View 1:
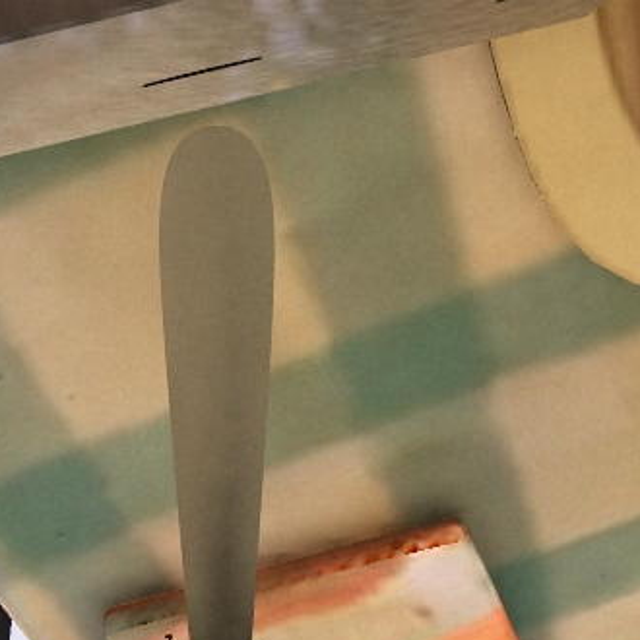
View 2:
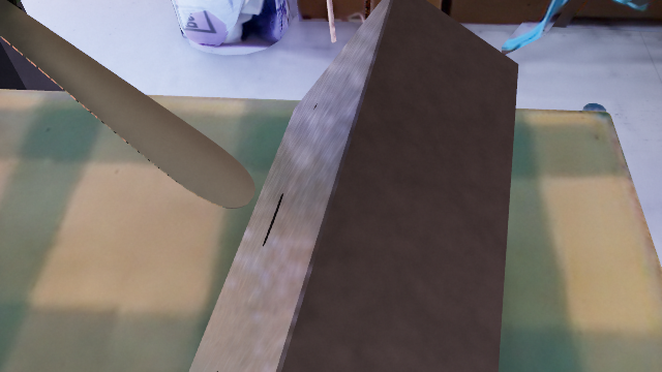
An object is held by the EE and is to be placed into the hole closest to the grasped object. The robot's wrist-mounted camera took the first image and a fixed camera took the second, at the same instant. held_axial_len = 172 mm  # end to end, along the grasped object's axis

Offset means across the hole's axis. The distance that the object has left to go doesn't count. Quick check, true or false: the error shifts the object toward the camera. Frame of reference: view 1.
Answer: True
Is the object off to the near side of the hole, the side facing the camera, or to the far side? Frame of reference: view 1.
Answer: near
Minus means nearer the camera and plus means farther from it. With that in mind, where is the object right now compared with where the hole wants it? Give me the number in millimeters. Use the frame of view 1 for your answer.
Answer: -3 mm
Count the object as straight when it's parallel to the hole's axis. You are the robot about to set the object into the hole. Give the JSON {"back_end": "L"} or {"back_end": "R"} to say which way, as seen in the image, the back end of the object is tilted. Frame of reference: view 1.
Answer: {"back_end": "L"}
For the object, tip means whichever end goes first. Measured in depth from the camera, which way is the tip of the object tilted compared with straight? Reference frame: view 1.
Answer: Toward the camera
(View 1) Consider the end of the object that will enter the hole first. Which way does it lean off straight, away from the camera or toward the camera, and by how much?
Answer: Toward the camera, 6°
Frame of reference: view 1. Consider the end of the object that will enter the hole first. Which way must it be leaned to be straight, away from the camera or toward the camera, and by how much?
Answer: Away from the camera, 6°
